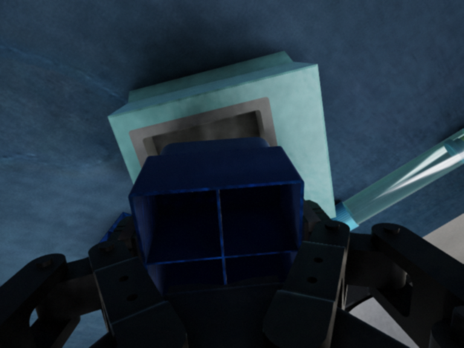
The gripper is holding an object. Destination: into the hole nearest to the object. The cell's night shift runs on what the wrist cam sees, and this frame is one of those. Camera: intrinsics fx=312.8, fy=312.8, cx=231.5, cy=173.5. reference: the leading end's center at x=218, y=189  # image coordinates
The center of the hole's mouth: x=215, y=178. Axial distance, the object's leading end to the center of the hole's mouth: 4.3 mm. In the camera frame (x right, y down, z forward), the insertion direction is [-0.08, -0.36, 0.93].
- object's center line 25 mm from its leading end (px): x=220, y=212
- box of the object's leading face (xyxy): [157, 135, 270, 237]
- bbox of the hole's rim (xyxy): [141, 109, 280, 239]
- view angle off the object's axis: 27°
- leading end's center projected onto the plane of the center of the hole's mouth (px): x=218, y=186
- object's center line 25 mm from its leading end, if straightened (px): x=220, y=209
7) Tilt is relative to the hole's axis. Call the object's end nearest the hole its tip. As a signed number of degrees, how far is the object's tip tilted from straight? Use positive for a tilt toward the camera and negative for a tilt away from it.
+3°
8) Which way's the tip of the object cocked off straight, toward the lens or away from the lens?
Toward
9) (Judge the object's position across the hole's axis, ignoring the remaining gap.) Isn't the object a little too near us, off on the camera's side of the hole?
No
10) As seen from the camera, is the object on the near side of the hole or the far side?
far
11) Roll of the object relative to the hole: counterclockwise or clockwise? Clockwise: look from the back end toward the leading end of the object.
clockwise
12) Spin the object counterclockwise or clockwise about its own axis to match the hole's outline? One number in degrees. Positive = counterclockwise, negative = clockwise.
10
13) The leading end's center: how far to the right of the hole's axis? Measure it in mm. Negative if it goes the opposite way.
1
